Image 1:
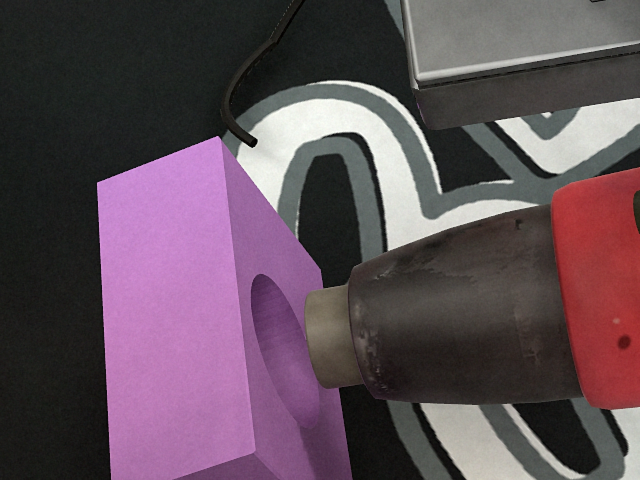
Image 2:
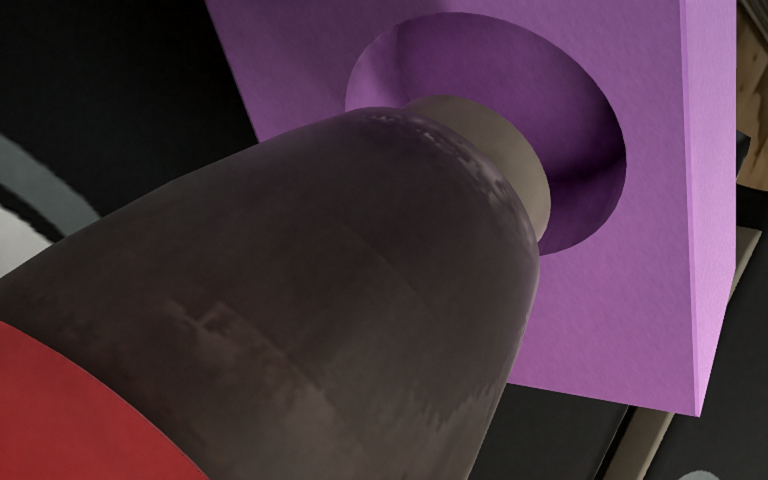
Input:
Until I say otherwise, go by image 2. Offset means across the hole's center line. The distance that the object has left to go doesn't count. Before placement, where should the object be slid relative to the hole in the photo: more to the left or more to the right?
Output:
It should be slid more to the left.
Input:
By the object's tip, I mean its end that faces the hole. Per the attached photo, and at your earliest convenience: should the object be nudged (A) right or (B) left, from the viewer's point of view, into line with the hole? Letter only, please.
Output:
B
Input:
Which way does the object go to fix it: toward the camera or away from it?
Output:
Away from the camera, 2.9 mm.
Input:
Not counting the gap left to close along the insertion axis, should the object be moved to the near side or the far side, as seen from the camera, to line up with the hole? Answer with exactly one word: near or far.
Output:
far
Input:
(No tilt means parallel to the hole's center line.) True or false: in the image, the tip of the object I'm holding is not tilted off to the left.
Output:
True
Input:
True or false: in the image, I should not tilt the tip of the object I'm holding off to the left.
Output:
False
